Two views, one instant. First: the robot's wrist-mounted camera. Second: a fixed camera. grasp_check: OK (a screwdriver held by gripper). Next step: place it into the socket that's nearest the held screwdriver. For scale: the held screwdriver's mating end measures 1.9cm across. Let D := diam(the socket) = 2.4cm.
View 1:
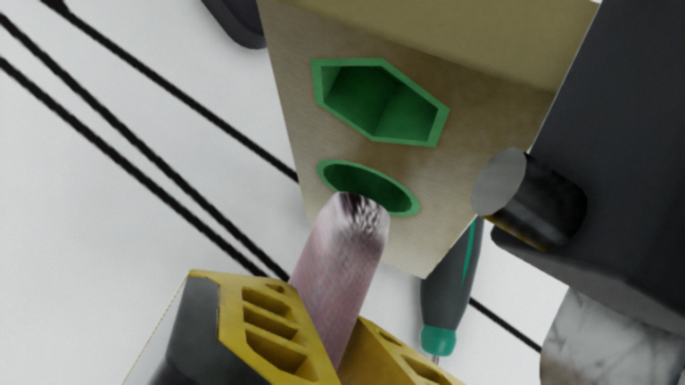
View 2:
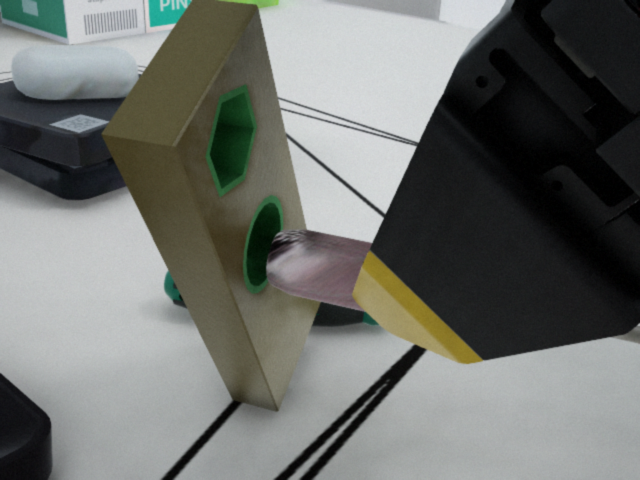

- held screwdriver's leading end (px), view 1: [363, 201]
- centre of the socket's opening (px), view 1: [366, 189]
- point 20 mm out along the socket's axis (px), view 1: [335, 261]
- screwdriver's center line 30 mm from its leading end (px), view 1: [318, 309]
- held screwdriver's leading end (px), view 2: [272, 256]
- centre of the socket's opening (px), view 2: [264, 244]
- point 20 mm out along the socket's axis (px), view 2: [331, 258]
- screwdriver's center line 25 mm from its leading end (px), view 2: [355, 274]
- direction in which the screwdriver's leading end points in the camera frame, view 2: [-0.95, -0.19, 0.25]
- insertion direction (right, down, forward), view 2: [-0.94, -0.19, 0.28]
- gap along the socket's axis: 2 mm
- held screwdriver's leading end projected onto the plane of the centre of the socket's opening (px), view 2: [267, 255]
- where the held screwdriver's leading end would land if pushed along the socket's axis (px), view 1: [365, 196]

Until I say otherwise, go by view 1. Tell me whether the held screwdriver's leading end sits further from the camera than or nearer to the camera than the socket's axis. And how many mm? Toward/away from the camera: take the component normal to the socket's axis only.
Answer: further, 5 mm

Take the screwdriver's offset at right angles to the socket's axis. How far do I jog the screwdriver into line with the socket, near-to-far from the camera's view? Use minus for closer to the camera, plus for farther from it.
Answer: -5 mm

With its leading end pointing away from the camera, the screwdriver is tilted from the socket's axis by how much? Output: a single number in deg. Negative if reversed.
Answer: -1.5

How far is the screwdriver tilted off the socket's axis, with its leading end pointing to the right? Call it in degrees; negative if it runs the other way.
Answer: -1.0
